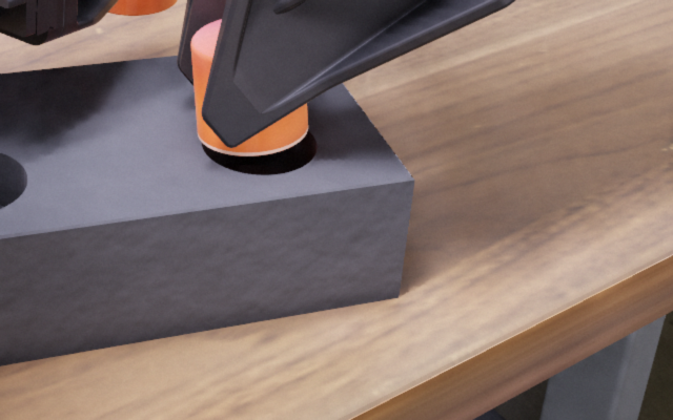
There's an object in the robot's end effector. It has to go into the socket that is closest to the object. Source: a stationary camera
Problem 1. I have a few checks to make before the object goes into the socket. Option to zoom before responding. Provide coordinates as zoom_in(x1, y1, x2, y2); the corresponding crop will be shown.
zoom_in(160, 30, 390, 260)
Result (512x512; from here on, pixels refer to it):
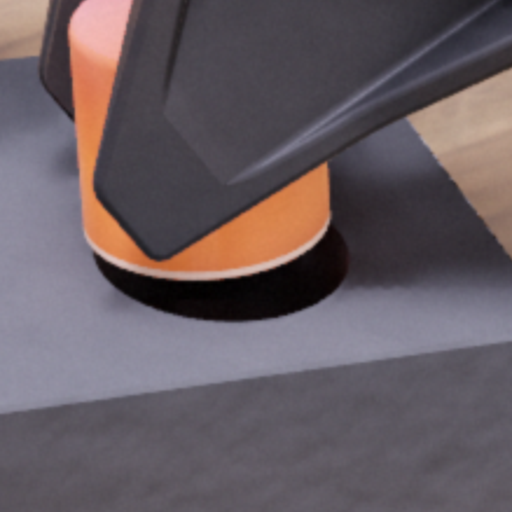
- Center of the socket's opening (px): (221, 251)
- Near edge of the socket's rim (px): (217, 321)
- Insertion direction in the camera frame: [-0.08, 0.82, 0.56]
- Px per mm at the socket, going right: 9.1
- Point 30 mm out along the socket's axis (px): (236, 9)
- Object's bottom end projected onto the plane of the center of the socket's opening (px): (206, 235)
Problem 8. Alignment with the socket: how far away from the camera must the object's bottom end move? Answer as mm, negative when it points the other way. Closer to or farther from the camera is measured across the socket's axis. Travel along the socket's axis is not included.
-3
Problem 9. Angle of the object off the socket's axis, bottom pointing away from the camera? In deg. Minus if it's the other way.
-3.1
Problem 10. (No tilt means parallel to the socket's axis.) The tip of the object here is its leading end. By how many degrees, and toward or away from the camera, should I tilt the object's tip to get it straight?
3.1 degrees, away from the camera.
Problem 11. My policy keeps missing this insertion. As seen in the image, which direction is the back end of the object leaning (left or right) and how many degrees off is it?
Left, 6.3 degrees
